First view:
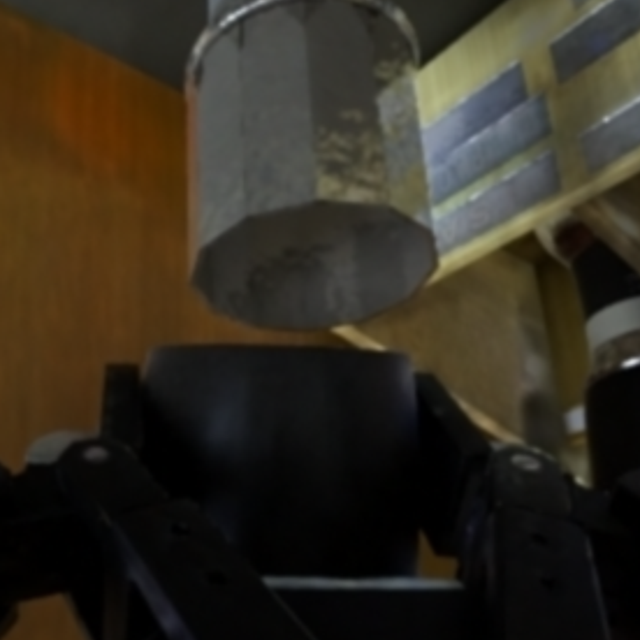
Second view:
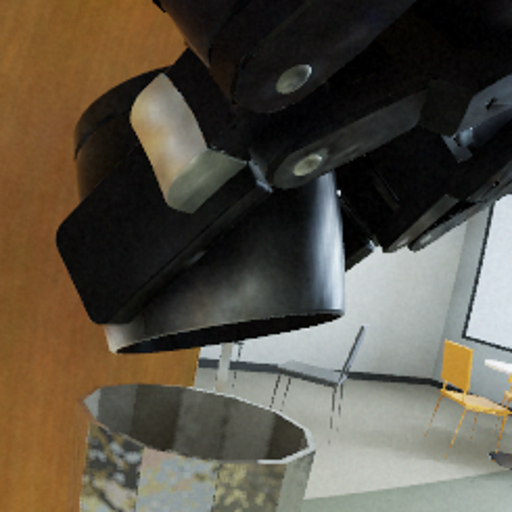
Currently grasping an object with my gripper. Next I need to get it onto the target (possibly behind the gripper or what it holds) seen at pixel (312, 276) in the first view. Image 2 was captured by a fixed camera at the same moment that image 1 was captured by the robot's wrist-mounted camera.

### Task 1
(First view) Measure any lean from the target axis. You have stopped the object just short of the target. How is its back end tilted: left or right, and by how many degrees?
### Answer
Left, 6.4°
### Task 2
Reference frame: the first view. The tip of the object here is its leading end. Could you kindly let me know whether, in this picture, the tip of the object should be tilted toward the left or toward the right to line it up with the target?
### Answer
The tip should be tilted toward the left.
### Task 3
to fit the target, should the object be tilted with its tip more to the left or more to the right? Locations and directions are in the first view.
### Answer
left
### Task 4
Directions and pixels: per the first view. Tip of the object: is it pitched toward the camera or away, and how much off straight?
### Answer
Toward, 23.5°
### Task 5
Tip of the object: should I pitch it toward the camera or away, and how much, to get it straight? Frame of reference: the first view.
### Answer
Away, 23.5°
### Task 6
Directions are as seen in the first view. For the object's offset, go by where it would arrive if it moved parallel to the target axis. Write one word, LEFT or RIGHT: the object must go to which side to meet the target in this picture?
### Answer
RIGHT
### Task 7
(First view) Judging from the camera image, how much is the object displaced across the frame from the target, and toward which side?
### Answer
8.1 mm toward the left
